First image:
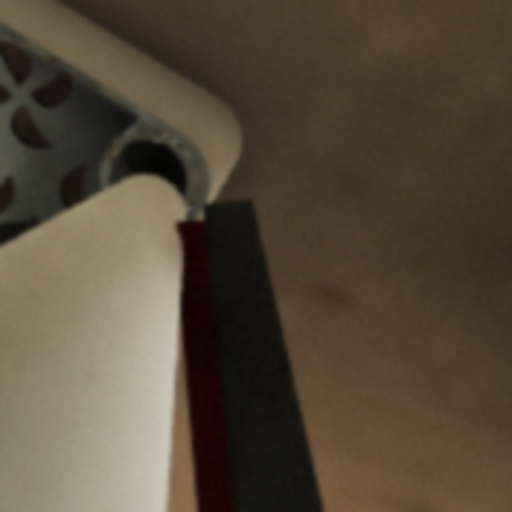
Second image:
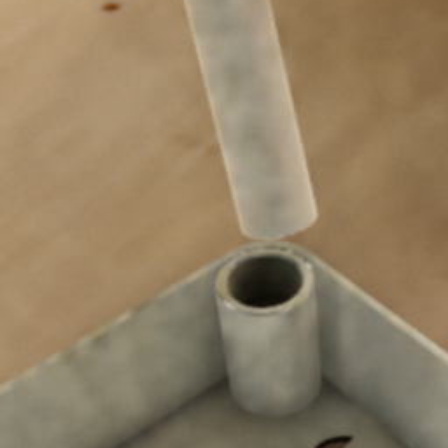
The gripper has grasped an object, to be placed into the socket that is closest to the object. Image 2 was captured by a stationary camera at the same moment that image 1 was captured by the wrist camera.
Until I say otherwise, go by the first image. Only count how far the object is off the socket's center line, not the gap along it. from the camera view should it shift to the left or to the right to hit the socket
to the left
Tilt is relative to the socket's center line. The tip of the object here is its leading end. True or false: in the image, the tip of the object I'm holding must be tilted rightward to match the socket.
True
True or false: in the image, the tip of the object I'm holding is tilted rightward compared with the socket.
False
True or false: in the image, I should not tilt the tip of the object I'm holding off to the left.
True
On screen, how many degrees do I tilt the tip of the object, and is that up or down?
15°, up
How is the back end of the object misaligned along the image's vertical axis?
Tilted up
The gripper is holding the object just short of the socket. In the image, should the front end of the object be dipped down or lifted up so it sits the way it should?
up
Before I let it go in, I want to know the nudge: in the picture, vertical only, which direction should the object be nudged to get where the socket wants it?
Up
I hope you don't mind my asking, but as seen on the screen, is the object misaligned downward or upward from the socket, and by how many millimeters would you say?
Downward, 2.4 mm
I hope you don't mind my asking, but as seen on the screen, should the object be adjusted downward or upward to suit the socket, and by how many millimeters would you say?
Upward, 2.4 mm
